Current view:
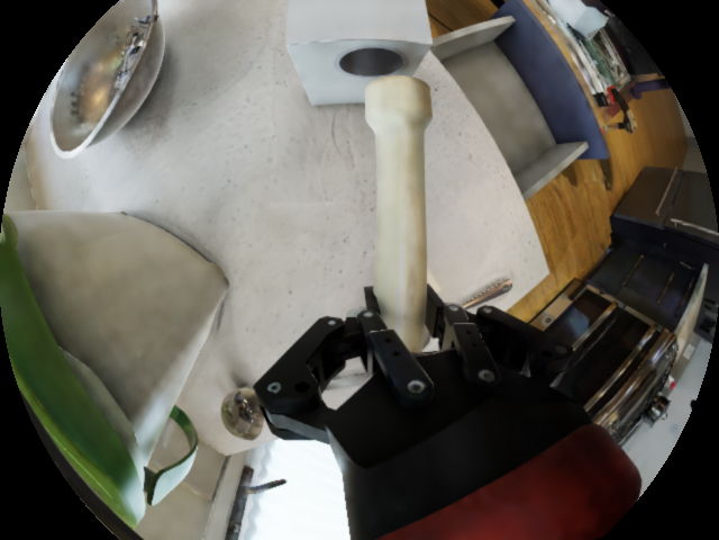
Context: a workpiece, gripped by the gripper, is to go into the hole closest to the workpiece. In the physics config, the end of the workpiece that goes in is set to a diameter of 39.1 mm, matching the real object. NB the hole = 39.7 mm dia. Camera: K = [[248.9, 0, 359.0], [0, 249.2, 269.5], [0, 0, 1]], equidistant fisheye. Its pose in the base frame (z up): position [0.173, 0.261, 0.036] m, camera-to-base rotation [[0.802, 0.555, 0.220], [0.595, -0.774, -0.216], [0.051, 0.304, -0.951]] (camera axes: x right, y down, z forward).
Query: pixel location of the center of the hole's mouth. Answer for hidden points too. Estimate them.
[371, 63]

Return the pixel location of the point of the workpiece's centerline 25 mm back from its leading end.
[399, 124]

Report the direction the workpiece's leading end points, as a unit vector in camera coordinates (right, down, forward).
[-0.03, -0.95, -0.30]

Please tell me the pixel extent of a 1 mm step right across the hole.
1.6

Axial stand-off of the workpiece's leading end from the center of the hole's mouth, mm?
20 mm

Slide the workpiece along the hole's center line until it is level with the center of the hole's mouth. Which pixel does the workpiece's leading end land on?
[395, 60]

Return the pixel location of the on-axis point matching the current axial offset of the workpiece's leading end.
[373, 89]

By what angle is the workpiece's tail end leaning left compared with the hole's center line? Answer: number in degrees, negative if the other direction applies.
0.6

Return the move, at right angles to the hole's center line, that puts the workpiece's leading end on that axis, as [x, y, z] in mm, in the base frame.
[-11.0, -8.8, -5.1]

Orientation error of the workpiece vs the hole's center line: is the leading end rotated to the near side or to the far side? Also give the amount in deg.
0.2° to the far side

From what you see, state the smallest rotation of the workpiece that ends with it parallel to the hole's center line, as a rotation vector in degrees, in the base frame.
[0, 0, 1]

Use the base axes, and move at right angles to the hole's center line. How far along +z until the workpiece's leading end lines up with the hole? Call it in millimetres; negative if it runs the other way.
-5

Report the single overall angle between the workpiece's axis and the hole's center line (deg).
0.6
